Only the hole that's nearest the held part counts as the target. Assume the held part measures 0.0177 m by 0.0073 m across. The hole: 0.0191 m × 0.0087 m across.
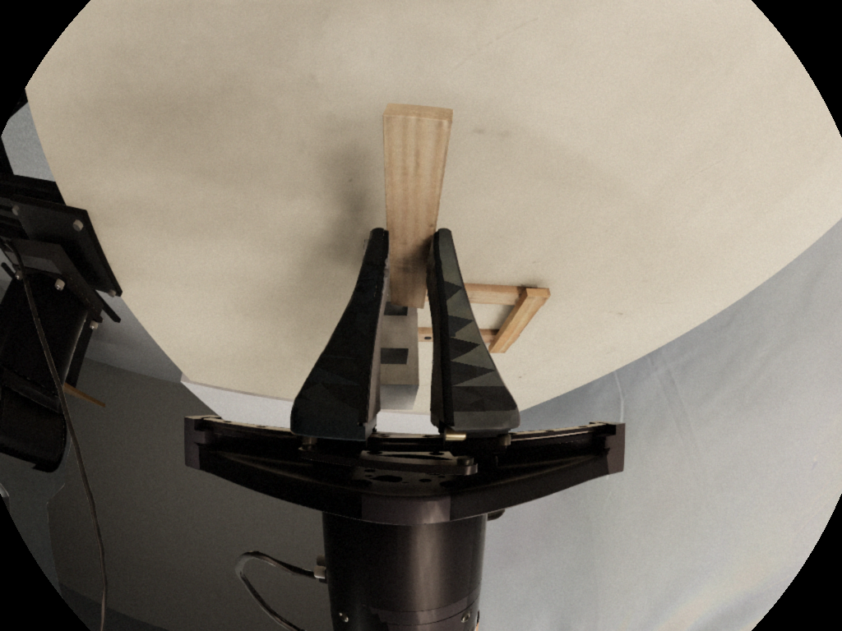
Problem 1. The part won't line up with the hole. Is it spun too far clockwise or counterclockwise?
It's spun 8° too far clockwise.

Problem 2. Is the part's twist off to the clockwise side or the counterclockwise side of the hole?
clockwise

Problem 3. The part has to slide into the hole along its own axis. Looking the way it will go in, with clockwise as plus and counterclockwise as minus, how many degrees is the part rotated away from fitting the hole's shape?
+8°

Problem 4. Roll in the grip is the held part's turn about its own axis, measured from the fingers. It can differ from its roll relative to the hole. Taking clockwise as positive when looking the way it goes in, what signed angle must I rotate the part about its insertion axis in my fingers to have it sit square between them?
-6°

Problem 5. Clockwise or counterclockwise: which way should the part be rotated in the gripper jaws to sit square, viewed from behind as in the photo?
Counterclockwise

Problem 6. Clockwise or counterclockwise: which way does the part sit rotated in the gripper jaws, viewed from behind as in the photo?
Clockwise

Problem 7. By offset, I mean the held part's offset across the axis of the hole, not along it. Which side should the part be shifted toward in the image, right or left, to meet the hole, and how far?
Left, 9.1 mm

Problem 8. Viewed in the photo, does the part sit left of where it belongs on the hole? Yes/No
No

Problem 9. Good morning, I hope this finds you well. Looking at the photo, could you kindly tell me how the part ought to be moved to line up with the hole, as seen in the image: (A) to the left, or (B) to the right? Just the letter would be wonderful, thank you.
A

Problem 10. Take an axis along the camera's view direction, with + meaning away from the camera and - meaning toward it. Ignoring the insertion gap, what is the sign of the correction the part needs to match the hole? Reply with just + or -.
-

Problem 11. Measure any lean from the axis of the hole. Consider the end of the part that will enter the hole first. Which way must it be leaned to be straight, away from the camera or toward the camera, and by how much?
Toward the camera, 6°

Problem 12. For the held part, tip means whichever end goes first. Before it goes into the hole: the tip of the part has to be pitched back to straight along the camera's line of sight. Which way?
Toward the lens
